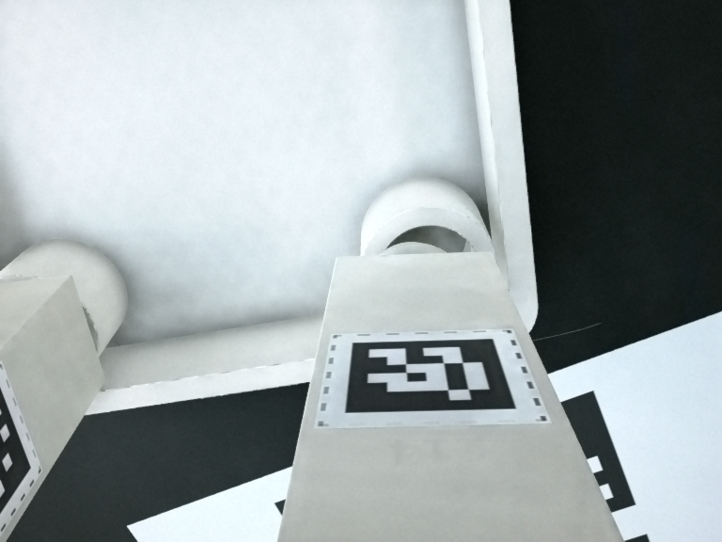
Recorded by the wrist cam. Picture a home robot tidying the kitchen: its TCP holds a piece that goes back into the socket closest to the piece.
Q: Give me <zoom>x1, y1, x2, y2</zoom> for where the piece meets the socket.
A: <zoom>180, 142, 580, 542</zoom>
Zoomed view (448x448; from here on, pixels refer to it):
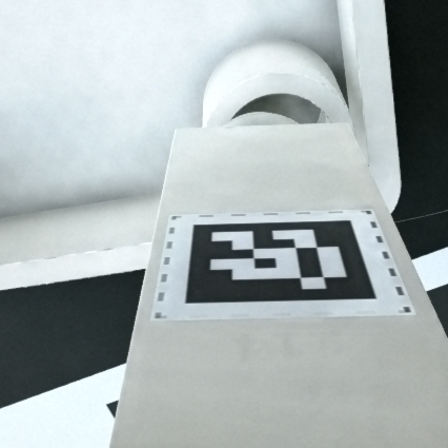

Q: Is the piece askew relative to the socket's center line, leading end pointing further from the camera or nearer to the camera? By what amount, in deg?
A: 5° further

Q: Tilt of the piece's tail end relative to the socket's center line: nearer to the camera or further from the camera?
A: nearer

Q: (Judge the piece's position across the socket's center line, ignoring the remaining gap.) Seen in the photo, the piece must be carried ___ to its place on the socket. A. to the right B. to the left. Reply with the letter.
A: A

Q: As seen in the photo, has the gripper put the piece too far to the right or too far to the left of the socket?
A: It has put it too far to the left.

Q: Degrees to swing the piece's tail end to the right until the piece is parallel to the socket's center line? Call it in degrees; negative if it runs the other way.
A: 0
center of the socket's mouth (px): x=278, y=147
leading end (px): x=258, y=156
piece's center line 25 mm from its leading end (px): x=263, y=203
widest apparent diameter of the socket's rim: 113 px
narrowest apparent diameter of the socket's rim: 104 px
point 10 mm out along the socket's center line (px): x=282, y=167
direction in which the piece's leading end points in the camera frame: [0.03, -0.32, 0.95]
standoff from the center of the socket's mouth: 4.3 mm
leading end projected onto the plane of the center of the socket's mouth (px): x=257, y=148
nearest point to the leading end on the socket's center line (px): x=279, y=156
